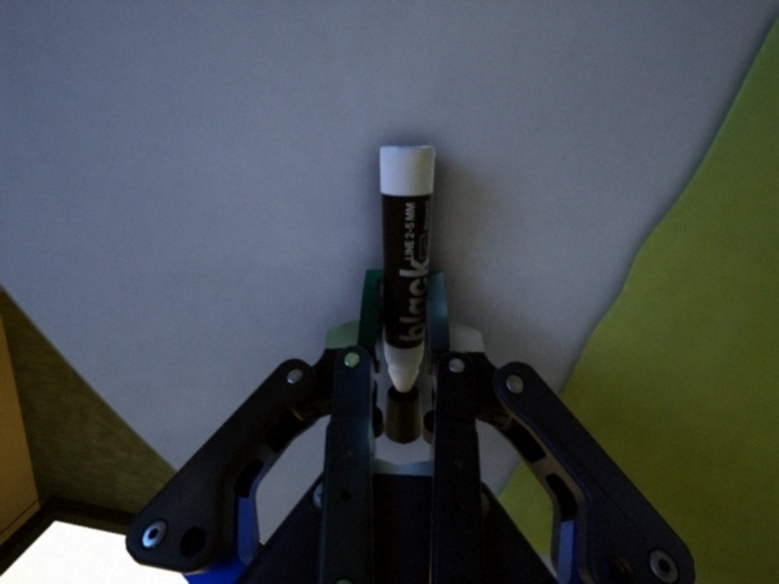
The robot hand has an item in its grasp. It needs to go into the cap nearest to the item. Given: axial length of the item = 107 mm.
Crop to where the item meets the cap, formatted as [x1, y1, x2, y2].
[350, 280, 490, 420]
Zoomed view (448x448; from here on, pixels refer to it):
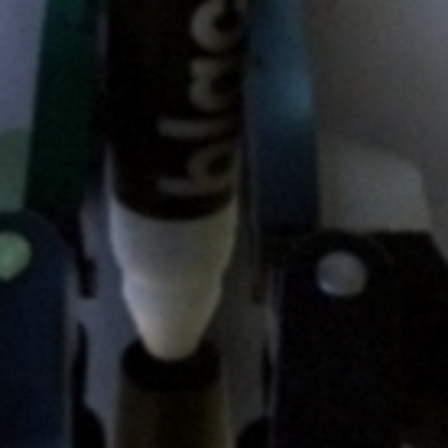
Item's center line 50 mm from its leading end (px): (175, 47)
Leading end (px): (170, 341)
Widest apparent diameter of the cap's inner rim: 96 px
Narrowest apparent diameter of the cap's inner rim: 62 px
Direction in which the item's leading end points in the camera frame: [0.01, 0.90, 0.43]
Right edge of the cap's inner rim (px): (219, 363)
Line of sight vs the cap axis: 52°
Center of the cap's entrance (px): (171, 362)
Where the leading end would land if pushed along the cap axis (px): (170, 355)
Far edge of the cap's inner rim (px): (171, 332)

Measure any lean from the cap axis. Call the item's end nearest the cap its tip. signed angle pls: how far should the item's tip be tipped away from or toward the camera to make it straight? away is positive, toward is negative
-4°

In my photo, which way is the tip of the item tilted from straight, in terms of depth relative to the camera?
Away from the camera
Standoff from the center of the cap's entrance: 3 mm
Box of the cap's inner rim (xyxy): [123, 332, 219, 394]

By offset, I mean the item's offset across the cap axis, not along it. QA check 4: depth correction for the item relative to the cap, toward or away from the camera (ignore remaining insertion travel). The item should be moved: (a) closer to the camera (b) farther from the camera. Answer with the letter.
a

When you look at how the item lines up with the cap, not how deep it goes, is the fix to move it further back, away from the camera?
No
